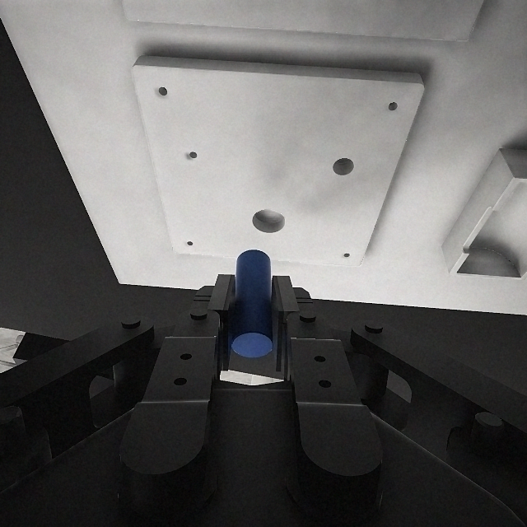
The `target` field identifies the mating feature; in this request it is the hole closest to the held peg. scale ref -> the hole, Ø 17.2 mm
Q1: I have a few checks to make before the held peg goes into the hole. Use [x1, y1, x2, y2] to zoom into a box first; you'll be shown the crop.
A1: [120, 190, 380, 450]
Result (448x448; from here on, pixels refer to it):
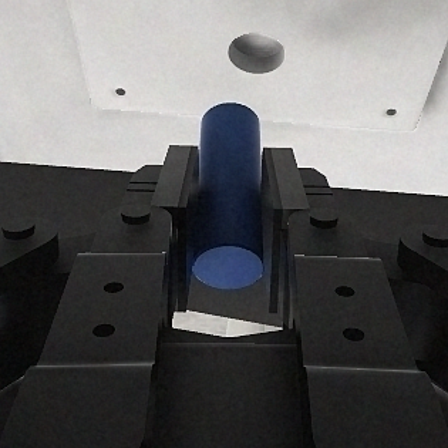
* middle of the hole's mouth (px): (256, 54)
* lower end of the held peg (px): (230, 124)
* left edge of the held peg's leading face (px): (201, 122)
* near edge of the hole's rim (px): (258, 33)
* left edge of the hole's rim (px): (228, 51)
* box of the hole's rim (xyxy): [228, 33, 284, 73]
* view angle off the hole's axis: 45°
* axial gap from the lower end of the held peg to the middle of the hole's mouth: 29.5 mm
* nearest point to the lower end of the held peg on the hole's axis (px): (249, 129)
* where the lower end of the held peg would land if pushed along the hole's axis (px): (239, 49)

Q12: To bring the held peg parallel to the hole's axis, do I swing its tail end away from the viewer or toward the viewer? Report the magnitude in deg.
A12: away, 11°

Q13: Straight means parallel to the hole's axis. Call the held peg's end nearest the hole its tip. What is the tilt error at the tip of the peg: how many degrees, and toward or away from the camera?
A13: 11° away from the camera

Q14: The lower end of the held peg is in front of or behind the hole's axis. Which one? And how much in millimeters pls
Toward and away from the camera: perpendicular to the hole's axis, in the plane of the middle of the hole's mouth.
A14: in front, 1.4 mm

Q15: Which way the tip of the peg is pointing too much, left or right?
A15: It points too much to the left.

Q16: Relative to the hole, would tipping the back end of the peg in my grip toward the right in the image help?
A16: No
